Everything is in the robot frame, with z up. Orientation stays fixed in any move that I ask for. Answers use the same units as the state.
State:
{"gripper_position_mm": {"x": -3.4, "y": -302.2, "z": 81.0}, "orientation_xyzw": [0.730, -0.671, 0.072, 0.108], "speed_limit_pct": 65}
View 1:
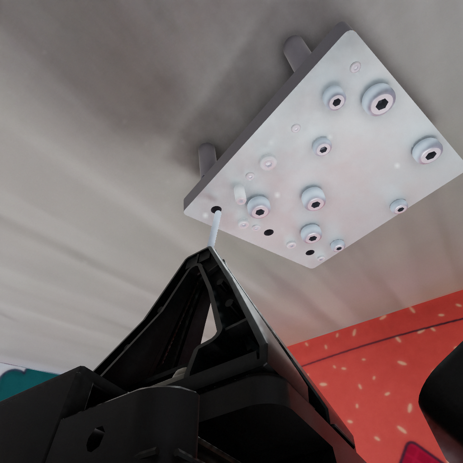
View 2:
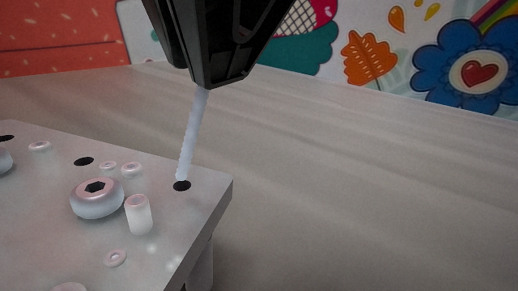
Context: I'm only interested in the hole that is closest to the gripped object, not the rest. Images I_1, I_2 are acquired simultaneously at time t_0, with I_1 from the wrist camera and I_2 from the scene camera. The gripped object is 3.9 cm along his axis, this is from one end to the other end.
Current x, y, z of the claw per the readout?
{"x": -3.4, "y": -302.2, "z": 81.0}
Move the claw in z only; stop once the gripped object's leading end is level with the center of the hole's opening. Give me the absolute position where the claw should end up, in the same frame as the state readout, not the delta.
{"x": -3.4, "y": -302.2, "z": 72.7}
